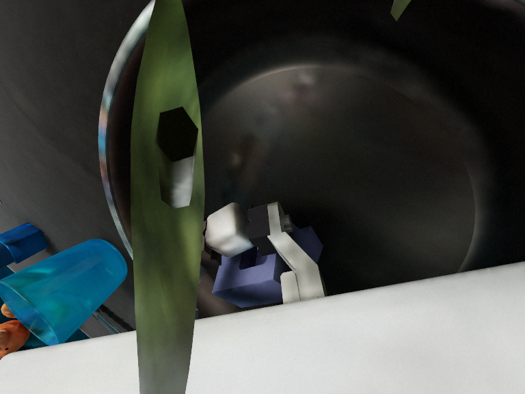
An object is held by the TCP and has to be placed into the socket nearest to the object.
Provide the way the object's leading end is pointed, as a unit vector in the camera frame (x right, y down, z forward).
[0.60, 0.52, 0.61]
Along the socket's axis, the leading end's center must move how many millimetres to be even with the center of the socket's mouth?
9.0 mm
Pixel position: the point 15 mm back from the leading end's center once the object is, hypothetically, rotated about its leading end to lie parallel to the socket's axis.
(221, 223)
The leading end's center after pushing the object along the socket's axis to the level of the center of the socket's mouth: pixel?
(256, 247)
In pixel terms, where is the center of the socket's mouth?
(254, 249)
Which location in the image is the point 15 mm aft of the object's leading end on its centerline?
(222, 224)
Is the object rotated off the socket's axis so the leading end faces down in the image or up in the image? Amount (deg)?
Up, 1°
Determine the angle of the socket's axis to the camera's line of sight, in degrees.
54°
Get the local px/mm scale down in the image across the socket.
2.0
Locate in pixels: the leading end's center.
(243, 238)
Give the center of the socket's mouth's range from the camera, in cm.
13.2 cm
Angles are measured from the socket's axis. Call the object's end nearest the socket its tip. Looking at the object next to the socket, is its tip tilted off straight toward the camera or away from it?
Its tip is tilted off away from the camera.
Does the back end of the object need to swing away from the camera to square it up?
Yes
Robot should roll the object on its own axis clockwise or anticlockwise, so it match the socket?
clockwise
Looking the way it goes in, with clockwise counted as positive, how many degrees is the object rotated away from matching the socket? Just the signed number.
-10
